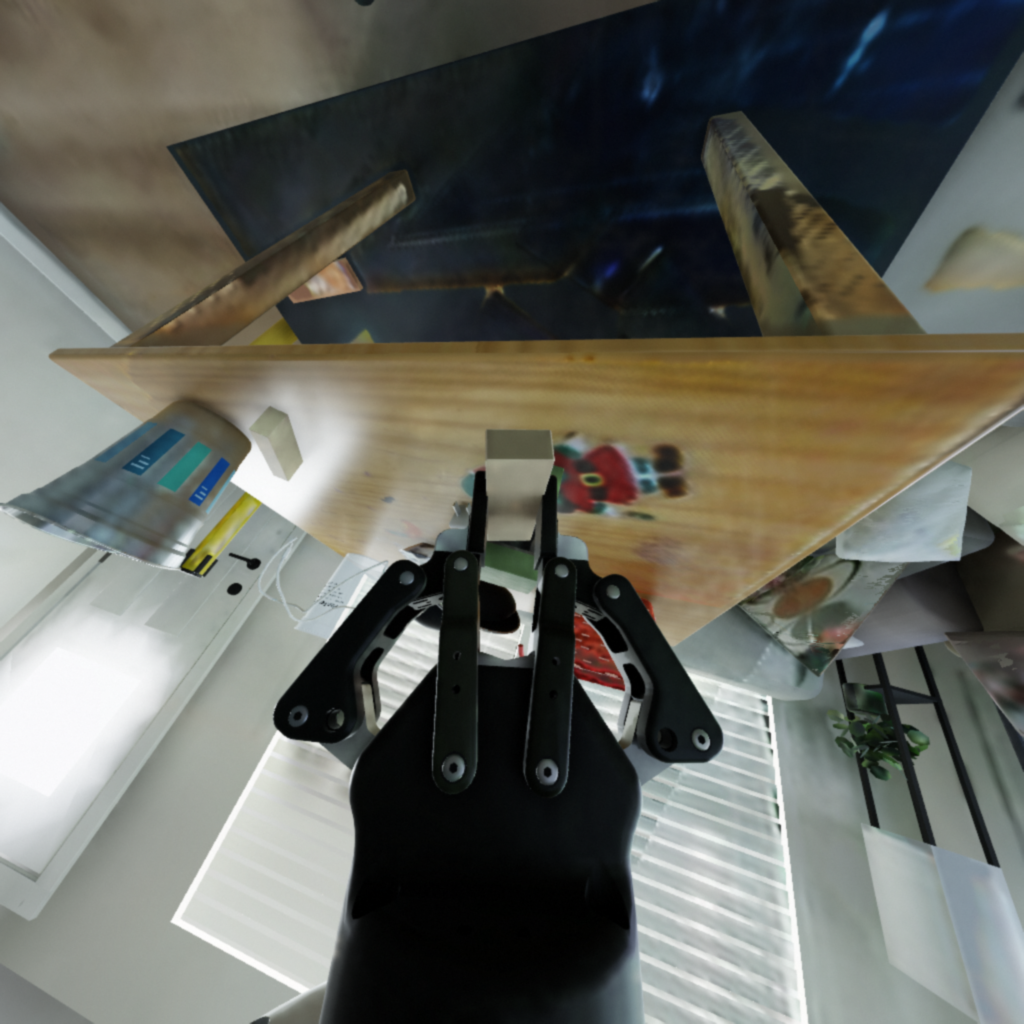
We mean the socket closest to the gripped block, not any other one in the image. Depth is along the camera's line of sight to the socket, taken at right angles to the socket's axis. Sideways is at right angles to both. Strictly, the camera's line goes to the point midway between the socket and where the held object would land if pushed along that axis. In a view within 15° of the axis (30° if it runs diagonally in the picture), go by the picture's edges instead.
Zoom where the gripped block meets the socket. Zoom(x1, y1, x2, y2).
zoom(420, 410, 600, 590)
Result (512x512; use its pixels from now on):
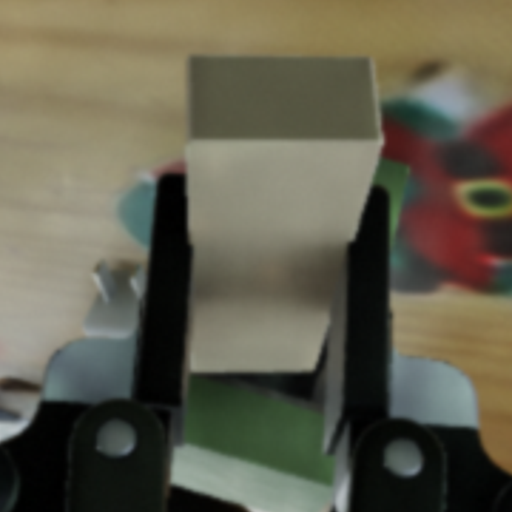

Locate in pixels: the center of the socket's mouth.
(274,354)

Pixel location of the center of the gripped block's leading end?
(251,339)

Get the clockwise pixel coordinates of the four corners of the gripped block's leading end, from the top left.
(190,308), (310,307), (314,372), (190,373)

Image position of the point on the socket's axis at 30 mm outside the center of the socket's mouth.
(304,289)

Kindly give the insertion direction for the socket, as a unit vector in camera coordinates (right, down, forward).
[-0.17, 0.45, 0.88]

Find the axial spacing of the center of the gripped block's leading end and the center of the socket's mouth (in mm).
9.5 mm

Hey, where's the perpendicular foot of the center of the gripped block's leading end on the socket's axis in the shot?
(282,335)

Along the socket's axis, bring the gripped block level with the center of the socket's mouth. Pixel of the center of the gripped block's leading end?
(244,358)

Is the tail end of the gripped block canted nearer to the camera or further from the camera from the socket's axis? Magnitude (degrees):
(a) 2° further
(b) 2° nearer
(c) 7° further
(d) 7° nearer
b

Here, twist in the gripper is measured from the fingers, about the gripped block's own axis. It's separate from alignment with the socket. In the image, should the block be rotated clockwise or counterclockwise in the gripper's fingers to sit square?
clockwise

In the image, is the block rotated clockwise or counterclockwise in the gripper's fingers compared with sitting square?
counterclockwise

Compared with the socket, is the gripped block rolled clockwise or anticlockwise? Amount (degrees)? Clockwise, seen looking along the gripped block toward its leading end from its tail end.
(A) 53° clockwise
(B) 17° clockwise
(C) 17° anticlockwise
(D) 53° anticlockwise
C

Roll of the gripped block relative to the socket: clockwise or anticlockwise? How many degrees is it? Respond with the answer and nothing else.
anticlockwise, 17°

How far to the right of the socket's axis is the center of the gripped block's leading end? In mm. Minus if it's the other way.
-5.2

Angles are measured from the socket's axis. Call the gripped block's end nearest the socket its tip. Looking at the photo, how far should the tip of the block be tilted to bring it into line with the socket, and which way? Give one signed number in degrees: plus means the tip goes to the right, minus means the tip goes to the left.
-6°

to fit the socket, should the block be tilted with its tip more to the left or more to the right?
left

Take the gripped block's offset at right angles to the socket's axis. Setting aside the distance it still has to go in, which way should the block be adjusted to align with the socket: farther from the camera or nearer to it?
Farther

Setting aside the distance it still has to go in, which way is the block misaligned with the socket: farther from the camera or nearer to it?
Nearer

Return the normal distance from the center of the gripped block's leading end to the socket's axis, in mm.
6.3 mm
